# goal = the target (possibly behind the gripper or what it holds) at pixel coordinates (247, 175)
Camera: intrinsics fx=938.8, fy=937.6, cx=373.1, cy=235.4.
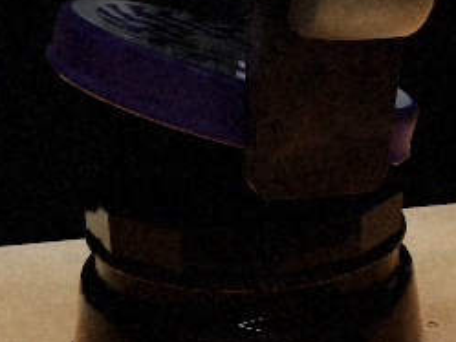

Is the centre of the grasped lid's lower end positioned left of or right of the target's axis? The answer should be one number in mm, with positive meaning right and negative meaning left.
-1.9
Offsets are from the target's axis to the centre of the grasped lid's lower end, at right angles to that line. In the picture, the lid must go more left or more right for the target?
More right
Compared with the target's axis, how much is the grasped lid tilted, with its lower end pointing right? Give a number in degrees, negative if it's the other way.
-16.4
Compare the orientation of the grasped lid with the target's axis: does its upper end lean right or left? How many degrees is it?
16.4° right
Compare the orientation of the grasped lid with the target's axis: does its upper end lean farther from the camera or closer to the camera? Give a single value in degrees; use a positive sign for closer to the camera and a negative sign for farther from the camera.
-2.0
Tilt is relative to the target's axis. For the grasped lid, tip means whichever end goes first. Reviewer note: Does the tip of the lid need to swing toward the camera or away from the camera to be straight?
The tip needs to swing 2.0° away from the camera.
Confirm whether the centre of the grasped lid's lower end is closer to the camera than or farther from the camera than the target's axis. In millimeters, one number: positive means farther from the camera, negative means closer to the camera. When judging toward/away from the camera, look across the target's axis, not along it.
-1.7
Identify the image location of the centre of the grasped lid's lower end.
(234, 102)
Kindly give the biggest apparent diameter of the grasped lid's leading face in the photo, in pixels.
377
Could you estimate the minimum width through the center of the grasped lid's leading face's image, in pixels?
72
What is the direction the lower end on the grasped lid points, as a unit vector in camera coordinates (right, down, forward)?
[-0.29, 0.91, 0.28]
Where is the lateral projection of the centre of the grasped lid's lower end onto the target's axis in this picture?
(244, 100)
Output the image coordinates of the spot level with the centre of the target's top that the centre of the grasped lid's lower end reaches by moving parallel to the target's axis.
(237, 178)
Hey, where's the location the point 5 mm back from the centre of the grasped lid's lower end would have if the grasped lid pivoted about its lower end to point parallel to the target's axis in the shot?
(233, 75)
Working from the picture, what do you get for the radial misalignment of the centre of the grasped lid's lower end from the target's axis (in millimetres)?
2.5
